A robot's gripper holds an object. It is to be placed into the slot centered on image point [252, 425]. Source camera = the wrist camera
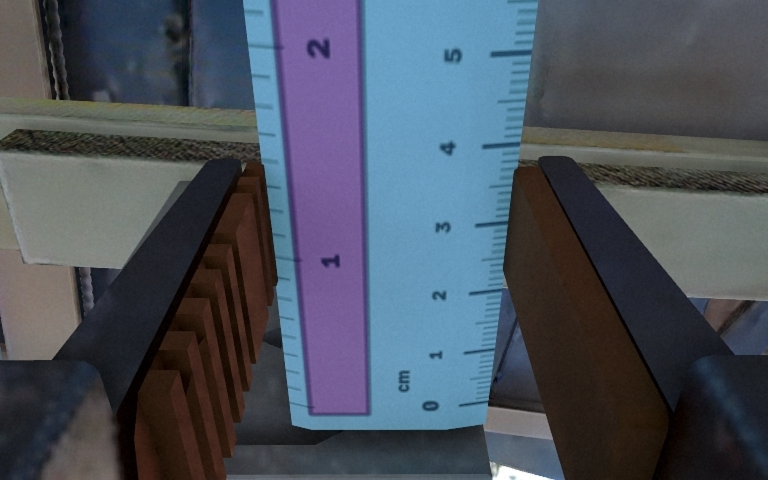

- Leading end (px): [388, 424]
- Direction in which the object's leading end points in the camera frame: [0.00, 0.85, 0.52]
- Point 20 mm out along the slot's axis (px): [235, 325]
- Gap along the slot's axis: 3.4 mm
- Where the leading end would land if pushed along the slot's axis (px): [388, 440]
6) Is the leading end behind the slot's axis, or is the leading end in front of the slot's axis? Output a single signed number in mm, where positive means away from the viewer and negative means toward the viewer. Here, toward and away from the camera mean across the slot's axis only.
-6.4
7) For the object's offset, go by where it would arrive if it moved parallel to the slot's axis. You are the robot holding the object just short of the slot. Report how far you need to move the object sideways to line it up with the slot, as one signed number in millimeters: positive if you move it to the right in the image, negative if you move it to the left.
-20.7 mm
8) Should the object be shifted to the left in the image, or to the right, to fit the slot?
It should be shifted to the left.
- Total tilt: 0°
